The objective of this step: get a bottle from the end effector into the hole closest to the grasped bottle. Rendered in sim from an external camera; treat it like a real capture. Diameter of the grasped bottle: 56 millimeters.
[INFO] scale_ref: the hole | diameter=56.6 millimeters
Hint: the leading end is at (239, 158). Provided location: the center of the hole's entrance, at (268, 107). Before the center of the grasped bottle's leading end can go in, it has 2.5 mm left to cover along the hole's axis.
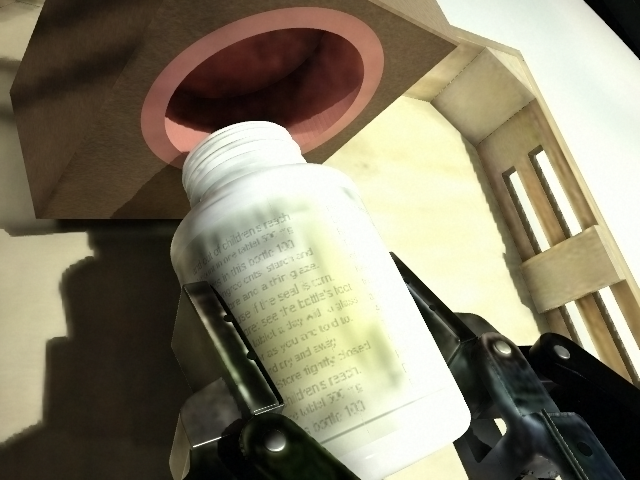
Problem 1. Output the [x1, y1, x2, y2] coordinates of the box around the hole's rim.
[164, 28, 364, 164]
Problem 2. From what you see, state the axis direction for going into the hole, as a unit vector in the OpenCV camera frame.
[-0.35, -0.89, 0.30]
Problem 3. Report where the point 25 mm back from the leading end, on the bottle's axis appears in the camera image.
(267, 227)
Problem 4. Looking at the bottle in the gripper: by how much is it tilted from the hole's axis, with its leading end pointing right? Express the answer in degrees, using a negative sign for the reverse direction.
-3
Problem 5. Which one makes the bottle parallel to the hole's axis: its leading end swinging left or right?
Right
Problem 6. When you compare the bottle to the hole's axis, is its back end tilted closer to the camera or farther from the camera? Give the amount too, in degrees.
4° closer
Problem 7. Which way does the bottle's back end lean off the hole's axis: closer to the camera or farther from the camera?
Closer
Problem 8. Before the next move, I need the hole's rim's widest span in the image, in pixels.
209
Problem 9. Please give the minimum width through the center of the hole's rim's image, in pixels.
120
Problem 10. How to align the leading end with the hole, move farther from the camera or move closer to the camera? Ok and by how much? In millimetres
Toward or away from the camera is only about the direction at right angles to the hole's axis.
17 mm closer
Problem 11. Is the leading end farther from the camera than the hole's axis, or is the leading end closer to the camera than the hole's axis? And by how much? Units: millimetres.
17 mm farther
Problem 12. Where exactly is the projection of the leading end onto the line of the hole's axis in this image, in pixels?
(271, 114)
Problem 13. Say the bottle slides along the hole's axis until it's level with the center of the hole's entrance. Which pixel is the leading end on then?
(236, 152)
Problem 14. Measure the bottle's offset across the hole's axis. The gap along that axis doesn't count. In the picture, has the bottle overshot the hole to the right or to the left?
It has overshot to the left.
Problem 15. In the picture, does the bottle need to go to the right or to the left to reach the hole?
It needs to go to the right.
